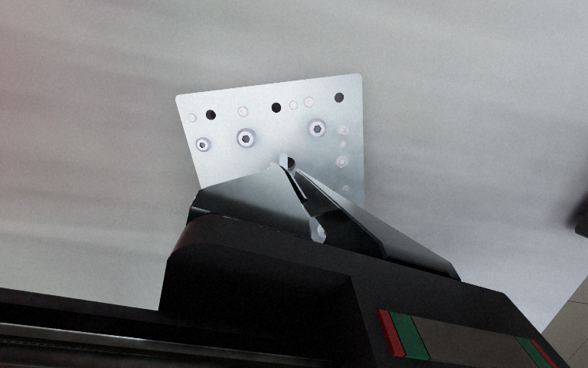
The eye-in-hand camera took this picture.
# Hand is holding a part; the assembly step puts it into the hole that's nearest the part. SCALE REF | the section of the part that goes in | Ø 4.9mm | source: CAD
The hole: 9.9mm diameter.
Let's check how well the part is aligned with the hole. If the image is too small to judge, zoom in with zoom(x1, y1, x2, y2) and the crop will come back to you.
zoom(230, 100, 330, 200)
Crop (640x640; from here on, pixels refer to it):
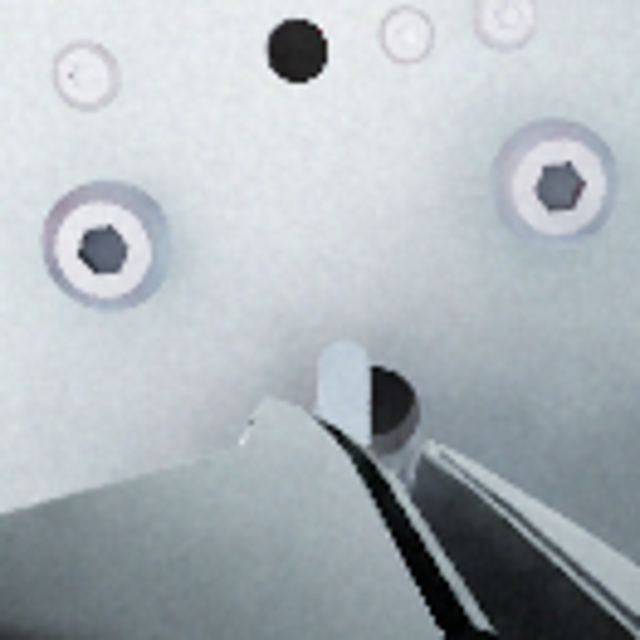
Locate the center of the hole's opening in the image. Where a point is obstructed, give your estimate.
(373, 412)
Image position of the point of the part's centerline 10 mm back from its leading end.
(342, 415)
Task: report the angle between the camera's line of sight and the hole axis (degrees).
14°
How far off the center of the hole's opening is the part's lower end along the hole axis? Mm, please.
Unclear from nearly end-on: about 2 to 18 mm. A look from the side would settle it.
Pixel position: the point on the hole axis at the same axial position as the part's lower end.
(376, 431)
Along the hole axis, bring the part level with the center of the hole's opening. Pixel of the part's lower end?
(343, 343)
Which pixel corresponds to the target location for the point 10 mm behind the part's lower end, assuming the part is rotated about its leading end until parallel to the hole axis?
(346, 381)
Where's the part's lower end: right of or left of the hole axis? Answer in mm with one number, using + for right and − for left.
-3
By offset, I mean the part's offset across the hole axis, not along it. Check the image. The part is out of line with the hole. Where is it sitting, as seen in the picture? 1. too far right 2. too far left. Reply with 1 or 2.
2
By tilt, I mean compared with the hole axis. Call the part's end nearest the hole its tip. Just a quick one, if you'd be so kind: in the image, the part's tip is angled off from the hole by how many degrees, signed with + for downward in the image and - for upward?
-20°
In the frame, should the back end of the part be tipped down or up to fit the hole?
up
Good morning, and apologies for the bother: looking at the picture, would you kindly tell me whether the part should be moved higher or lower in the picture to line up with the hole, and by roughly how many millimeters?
Lower, by 7 mm
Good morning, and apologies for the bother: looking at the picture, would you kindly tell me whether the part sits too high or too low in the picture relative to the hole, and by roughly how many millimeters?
Too high, by 7 mm
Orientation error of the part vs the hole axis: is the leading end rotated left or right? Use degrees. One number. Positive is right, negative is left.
2
